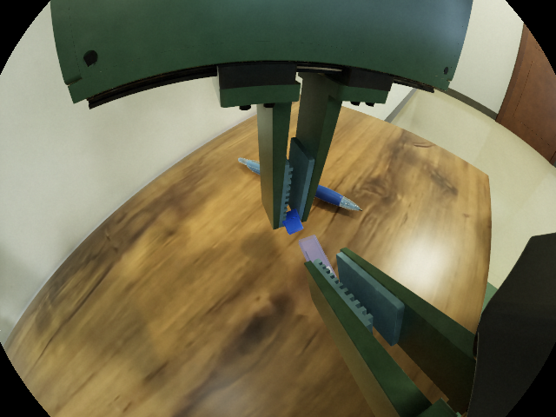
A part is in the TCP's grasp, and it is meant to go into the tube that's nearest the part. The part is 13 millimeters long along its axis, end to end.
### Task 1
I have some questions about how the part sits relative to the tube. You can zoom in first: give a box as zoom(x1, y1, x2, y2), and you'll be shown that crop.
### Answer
zoom(240, 190, 340, 290)
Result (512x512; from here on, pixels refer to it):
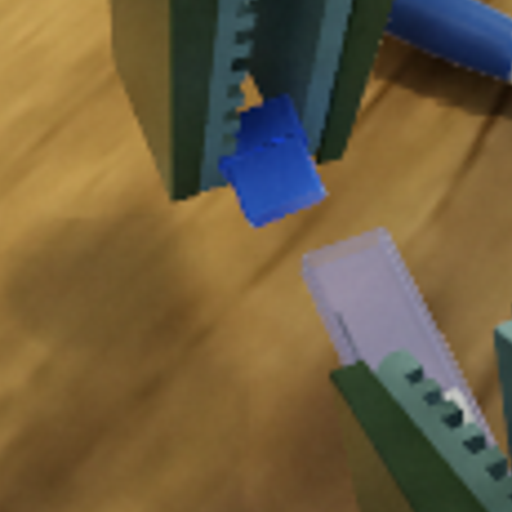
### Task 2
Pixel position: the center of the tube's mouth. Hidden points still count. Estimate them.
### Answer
(342, 250)
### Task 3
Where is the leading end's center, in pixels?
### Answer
(287, 209)
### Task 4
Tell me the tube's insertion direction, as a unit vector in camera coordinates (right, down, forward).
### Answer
[0.32, 0.72, -0.62]
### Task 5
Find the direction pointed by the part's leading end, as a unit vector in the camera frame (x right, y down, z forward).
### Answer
[0.32, 0.78, -0.53]
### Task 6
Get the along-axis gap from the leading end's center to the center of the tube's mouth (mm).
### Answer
3.3 mm
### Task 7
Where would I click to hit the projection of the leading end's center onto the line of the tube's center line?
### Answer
(332, 228)
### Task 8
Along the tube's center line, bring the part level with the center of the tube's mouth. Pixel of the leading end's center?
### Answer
(298, 232)
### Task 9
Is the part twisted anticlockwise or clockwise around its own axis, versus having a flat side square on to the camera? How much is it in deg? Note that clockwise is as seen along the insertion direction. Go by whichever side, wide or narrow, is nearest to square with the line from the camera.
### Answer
Clockwise, 1 deg
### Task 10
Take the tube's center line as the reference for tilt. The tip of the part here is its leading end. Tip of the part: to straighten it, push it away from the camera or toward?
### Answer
Toward
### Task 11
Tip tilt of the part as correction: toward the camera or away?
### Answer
As correction, the tip should be tilted 6° toward the camera.
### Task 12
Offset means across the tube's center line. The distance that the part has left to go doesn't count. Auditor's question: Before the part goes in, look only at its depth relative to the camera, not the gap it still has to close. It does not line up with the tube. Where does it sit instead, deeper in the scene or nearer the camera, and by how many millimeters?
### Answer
Nearer the camera, 8.5 mm
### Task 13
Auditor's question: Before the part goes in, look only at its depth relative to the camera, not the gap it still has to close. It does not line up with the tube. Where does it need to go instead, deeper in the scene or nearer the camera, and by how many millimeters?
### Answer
Deeper in the scene, 8.5 mm
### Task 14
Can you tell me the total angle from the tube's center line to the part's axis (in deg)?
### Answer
6 deg
